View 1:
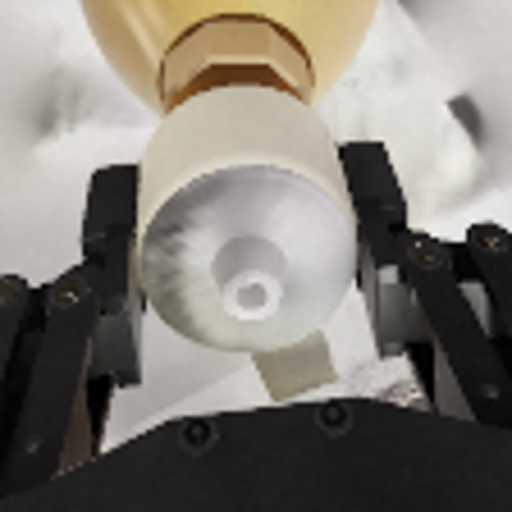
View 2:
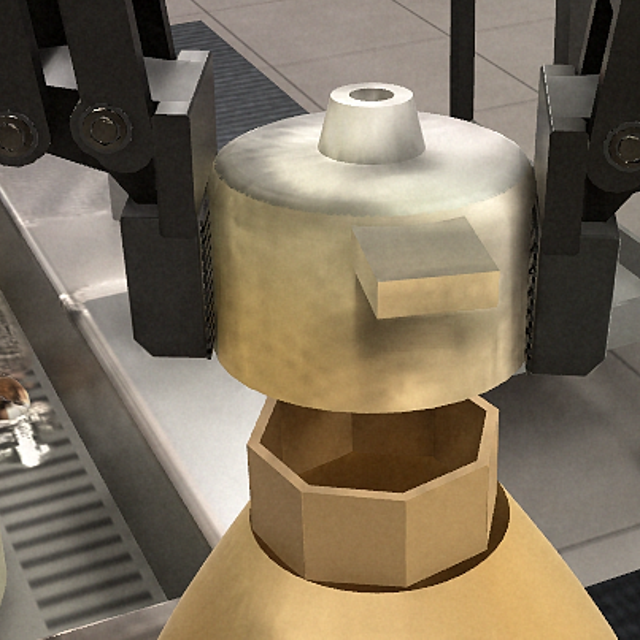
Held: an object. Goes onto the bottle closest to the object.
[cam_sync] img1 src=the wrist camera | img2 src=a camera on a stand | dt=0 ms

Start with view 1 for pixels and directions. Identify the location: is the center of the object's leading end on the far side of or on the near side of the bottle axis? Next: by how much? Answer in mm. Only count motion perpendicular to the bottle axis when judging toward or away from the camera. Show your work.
View 1: leading end at (240, 172), bottle at (237, 121)
View 2: leading end at (371, 346), bottle at (374, 426)
Let g be the gap along the axis, d the offset away from view 1's camera, and s the offset to the right in view 1
s ≈ 0.0 mm
In view 1 it looks 8.9 mm out along the axis: 0.59 g + 0.81 d = 8.9
In view 2 it looks 9.4 mm out along the axis: 0.83 g - 0.55 d - 0.04 s = 9.4
Solving: g = 12.5 mm, d = 1.8 mm
Final answer: far side, 1.8 mm
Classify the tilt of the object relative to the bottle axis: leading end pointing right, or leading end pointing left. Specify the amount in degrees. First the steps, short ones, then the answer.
Leading end at (240, 172)
30 mm back along its center line: (250, 290)
If it were straight, that would be at (250, 305)
The difference has a component of 1.6 px right
At about 6.55 px/mm, that's 1.6 / 6.55 = 0.2 mm
Its back end leans asin(0.2 / 30) = 0° that way
Final answer: 0°
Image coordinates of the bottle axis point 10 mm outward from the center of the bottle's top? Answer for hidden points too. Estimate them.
(239, 155)
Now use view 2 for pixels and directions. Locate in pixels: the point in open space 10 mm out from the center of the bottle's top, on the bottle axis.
(373, 356)
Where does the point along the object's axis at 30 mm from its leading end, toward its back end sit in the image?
(370, 100)
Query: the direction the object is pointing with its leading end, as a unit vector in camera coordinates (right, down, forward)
[0.00, 0.91, 0.40]
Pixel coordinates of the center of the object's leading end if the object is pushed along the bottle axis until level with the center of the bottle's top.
(373, 435)
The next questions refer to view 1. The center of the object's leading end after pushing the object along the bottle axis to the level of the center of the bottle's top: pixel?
(237, 130)
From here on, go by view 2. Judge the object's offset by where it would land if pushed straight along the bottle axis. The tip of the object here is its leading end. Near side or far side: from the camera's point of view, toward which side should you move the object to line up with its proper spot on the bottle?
Far side
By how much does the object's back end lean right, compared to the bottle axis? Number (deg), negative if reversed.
1
